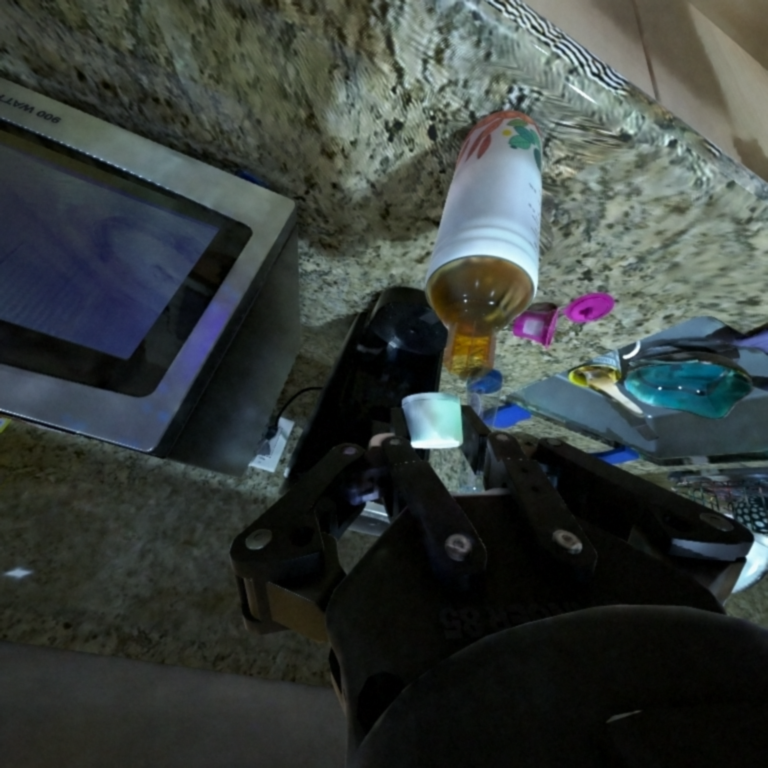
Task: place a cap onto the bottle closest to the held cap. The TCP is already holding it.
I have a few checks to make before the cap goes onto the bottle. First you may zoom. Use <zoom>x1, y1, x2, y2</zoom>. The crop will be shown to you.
<zoom>370, 300, 530, 460</zoom>
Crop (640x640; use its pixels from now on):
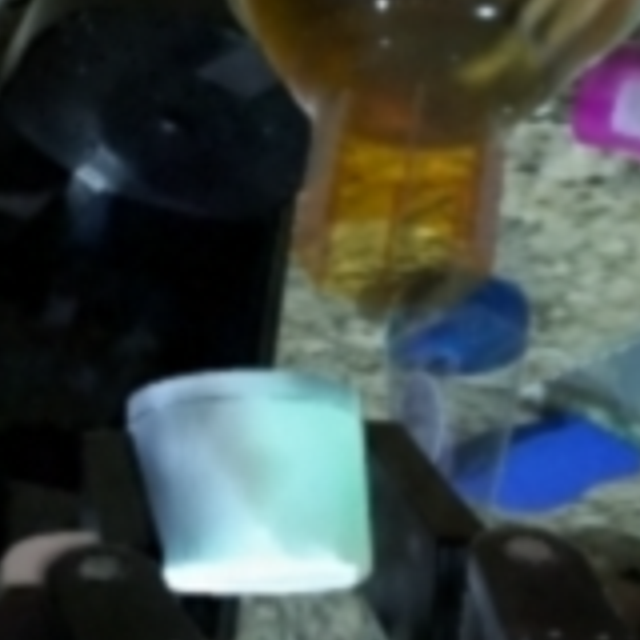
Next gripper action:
Tilt the cap's back end 12° left and 7° toward the camera, pivoting on its leading end. Shift the cap 16.3 mm right and 8.5 mm toward the camera. Then slide it straight on.
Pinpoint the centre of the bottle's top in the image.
(389, 265)
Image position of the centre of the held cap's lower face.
(242, 401)
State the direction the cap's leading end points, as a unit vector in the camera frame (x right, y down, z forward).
[0.02, -0.95, 0.32]
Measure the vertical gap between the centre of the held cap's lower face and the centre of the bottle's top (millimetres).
20.3 mm
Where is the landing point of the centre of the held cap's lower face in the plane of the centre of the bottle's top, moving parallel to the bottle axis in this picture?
(267, 275)
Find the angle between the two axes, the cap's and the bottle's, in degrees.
14°
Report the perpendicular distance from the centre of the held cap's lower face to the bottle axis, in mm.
18.4 mm
